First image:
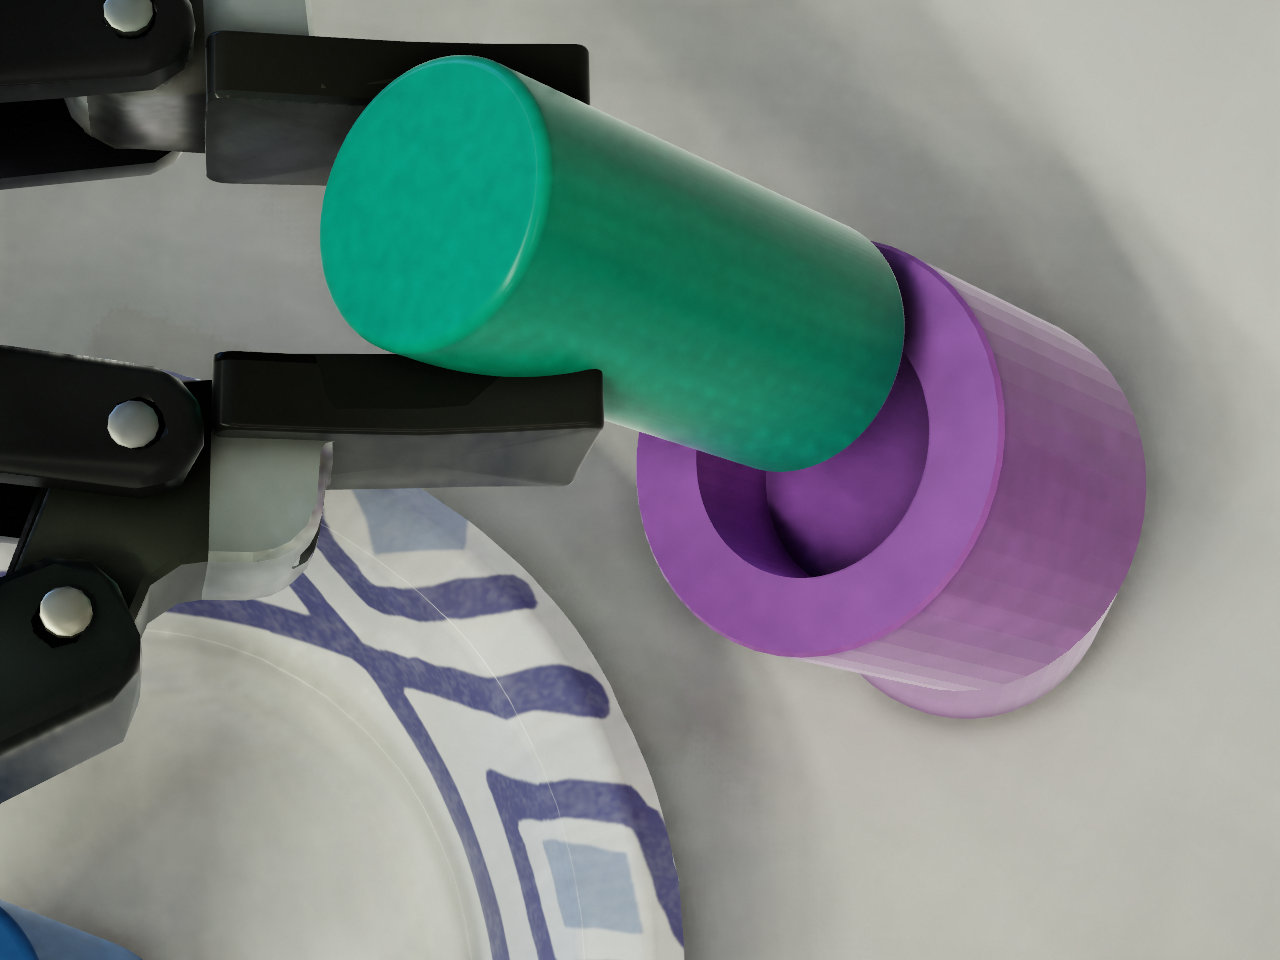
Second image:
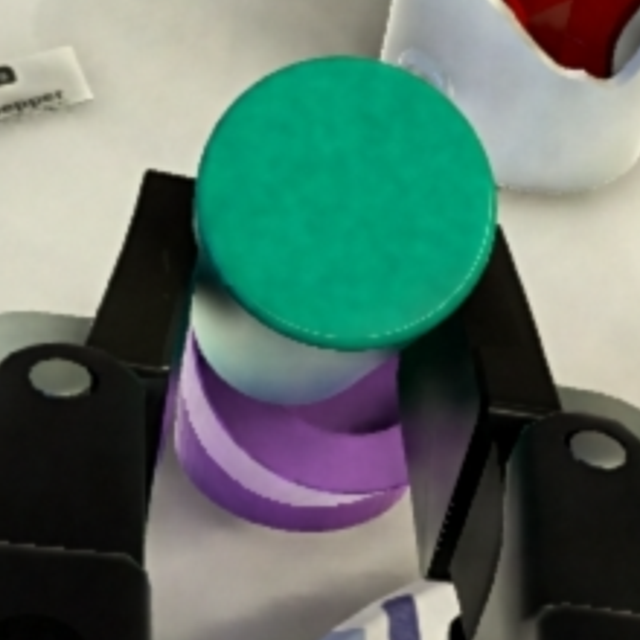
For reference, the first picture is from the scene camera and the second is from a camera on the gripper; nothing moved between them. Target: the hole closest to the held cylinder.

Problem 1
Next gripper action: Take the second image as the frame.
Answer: Swing the held cylinder's tail end 2 degrees right and 3 degrees up in the image, pivoting on its leading end. Shift the held cylinder 9.7 mm right and 3.1 mm down in the image. Then guide it straight in.
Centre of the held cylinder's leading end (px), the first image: (798, 346)
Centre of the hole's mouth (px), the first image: (809, 444)
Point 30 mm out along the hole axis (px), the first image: (658, 392)
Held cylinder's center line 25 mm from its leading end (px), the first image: (660, 292)
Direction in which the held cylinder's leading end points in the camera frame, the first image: [0.61, 0.18, 0.77]
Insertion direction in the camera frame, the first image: [0.56, 0.16, 0.81]
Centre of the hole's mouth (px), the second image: (352, 334)
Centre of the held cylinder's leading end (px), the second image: (289, 307)
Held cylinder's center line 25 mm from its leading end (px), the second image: (308, 273)
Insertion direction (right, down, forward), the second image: [-0.11, 0.39, 0.91]
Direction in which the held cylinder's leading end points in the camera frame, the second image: [-0.08, 0.35, 0.94]
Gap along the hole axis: 3.6 mm
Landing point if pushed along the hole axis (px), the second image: (286, 313)
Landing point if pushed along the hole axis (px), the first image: (815, 353)
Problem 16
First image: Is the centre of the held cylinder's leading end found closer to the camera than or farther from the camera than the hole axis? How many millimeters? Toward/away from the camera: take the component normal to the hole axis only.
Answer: 3.5 mm farther
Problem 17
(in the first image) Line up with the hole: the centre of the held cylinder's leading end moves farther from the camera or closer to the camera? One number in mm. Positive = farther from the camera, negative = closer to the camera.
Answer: -3.5
